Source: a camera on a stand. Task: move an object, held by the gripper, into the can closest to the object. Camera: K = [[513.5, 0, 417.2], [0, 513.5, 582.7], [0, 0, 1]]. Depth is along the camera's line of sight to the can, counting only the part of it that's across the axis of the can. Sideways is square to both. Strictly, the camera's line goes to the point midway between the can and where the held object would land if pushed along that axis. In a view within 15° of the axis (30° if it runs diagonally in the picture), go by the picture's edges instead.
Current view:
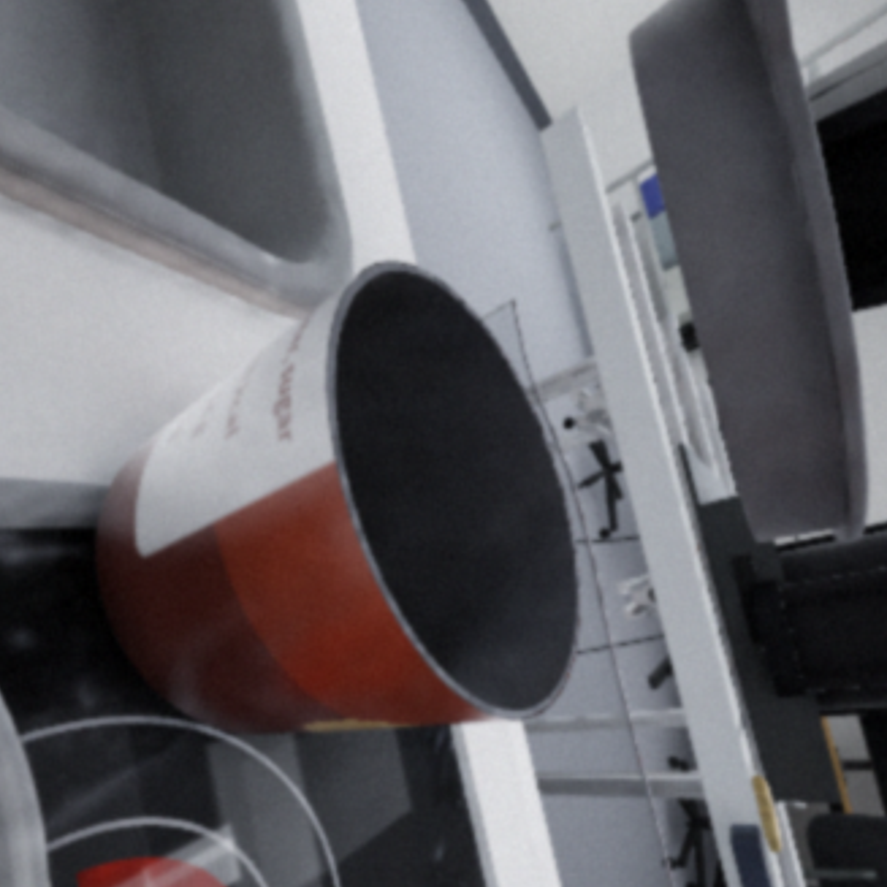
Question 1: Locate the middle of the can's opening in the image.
[492, 490]
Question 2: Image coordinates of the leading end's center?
[697, 319]
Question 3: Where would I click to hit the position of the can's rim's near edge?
[373, 560]
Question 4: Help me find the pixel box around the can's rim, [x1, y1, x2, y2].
[337, 273, 577, 709]
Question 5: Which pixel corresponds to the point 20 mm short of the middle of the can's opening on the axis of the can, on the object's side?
[633, 439]
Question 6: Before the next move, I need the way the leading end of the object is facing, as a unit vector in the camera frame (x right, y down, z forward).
[-0.80, 0.20, 0.57]
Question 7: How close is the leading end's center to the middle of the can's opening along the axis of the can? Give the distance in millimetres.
29.3 mm
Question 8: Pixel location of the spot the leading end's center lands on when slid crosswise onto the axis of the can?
[717, 408]
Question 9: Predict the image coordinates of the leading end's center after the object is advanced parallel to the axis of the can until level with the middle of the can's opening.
[502, 409]
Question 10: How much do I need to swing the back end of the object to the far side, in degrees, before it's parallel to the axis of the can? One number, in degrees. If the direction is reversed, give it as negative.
0
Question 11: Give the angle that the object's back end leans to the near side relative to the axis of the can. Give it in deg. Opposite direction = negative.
0
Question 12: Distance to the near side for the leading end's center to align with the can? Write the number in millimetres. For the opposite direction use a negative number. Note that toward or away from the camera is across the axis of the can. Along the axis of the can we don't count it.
15.2
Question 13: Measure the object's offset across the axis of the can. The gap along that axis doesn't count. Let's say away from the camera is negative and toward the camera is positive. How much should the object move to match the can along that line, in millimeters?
+15.2 mm
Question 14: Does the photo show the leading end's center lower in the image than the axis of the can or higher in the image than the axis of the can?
Higher
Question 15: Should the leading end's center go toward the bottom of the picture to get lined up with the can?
Yes
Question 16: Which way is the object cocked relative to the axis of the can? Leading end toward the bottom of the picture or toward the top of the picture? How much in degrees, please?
Up, 1°
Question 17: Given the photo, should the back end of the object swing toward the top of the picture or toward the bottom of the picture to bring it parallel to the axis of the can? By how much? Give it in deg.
Up, 1°
